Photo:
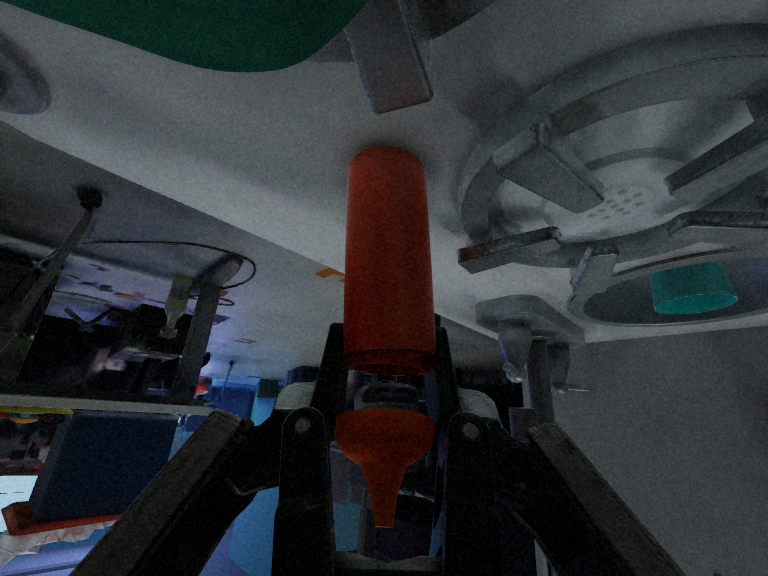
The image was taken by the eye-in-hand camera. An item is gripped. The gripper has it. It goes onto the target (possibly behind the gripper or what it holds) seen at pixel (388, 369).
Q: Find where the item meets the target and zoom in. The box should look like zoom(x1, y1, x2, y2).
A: zoom(240, 346, 470, 576)
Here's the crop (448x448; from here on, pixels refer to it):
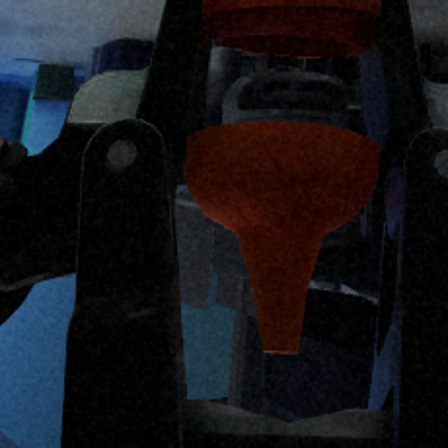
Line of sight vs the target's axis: 82°
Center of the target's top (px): x=289, y=46
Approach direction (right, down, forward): [0.06, -0.93, 0.36]
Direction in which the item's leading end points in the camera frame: [0.05, -0.80, 0.60]
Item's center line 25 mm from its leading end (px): x=272, y=319
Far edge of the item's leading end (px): x=279, y=176
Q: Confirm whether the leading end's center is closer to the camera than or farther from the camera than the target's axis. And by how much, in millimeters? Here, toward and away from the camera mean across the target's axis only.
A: Hard to tell from this view: somewhere between 6.0 mm closer and 5.0 mm farther. I'd look again from closer, or from another side.
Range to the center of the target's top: 12.8 cm
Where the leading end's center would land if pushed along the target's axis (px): x=286, y=46
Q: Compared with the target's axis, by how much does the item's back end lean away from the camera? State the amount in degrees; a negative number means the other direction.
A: -16
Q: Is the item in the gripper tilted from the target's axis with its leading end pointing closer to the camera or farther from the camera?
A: Farther
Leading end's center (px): x=280, y=150
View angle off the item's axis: 74°
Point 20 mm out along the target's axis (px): x=283, y=163
